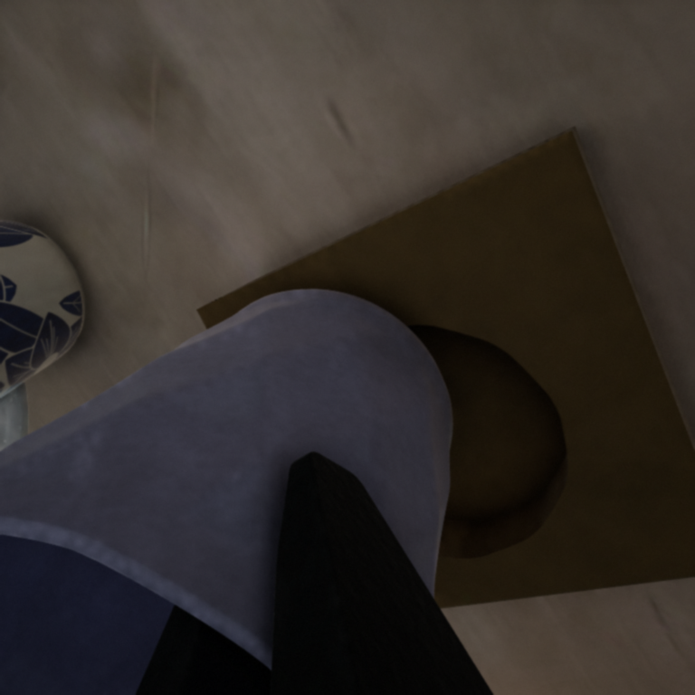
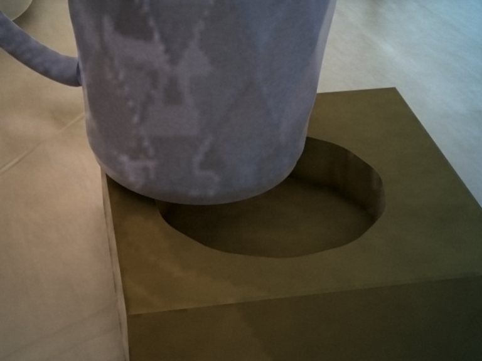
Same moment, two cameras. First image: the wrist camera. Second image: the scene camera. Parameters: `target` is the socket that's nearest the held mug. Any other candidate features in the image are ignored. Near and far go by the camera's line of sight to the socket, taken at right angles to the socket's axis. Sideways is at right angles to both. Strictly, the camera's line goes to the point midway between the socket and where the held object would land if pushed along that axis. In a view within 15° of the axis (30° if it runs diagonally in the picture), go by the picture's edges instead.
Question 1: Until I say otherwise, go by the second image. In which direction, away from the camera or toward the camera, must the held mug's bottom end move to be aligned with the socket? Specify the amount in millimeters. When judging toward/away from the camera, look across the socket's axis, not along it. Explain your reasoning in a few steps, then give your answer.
The second image: leading end at (196, 141), socket at (269, 188)
The first image: leading end at (327, 404), socket at (429, 449)
Let g be the gap along the axis, d the offset away from the second image's camera, and s the offset to the right in the second image
s ≈ -23.6 mm
In the second image it looks 14.6 mm out along the axis: 0.84 g + 0.54 d + 0.02 s = 14.6
In the first image it looks 1.1 mm out along the axis: 0.54 g - 0.69 d - 0.48 s = 1.1
Solving: g = 5.6 mm, d = 19.2 mm
So: Toward, 19.2 mm

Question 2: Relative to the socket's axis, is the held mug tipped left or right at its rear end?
Right

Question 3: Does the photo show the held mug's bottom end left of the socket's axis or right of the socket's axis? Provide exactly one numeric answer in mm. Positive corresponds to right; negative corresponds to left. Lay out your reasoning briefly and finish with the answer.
Leading end at (196, 141), socket at (269, 188)
Gap along the axis ≈ 5.7 mm
Pushed straight in, it lands at (196, 156)
Its miss has a component of 73.3 px left
Scale that way ≈ 3.11 px/mm
Offset = 73.3 / 3.11 = 23.6 mm
So: -23.6

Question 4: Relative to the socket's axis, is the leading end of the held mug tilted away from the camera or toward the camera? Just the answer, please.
Away
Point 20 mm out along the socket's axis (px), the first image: (410, 489)
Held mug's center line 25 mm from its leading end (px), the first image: (295, 454)
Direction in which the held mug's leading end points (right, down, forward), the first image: [0.28, -0.41, 0.87]
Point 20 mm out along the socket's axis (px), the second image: (271, 132)
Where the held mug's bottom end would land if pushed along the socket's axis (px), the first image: (335, 395)
